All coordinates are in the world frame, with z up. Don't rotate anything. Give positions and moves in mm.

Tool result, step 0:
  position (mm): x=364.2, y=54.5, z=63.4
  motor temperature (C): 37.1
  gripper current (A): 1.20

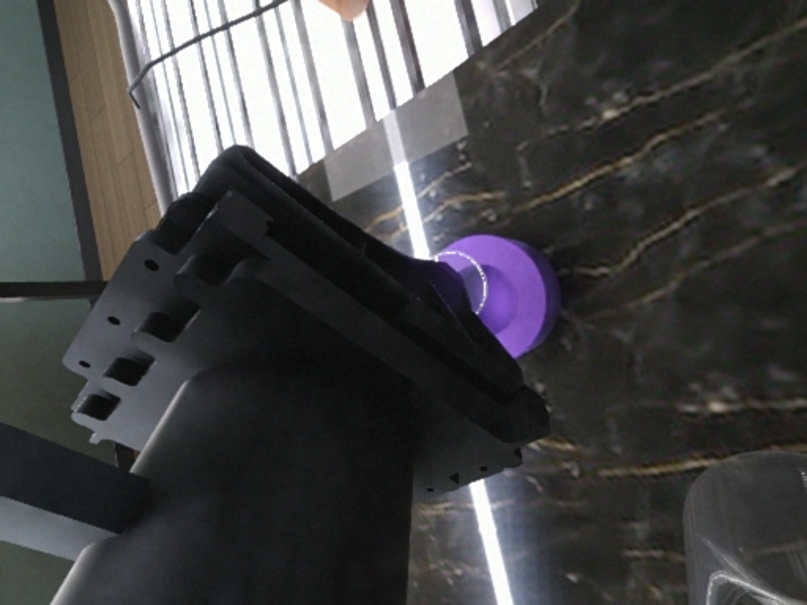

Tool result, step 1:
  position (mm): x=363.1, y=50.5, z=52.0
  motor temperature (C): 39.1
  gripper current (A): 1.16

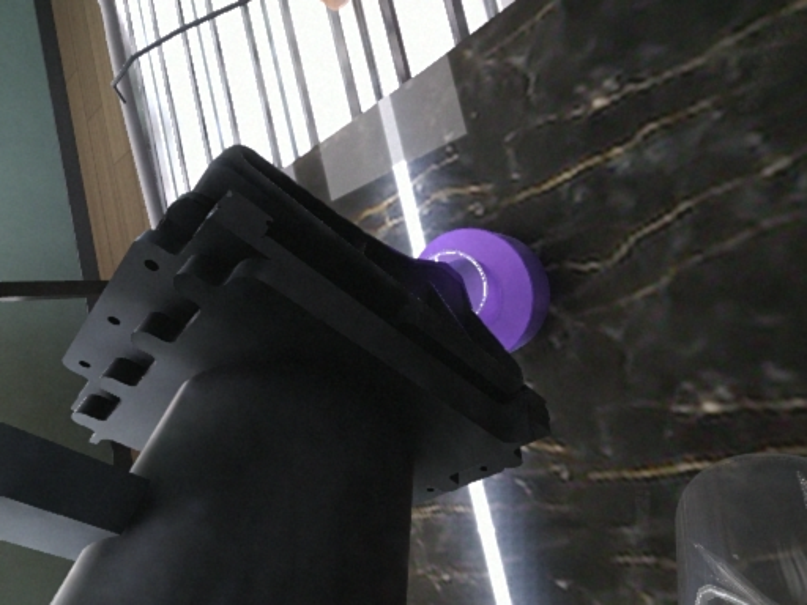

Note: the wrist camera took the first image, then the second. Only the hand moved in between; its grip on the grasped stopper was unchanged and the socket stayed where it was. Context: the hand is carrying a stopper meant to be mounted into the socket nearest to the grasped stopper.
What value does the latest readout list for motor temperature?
39.1 C
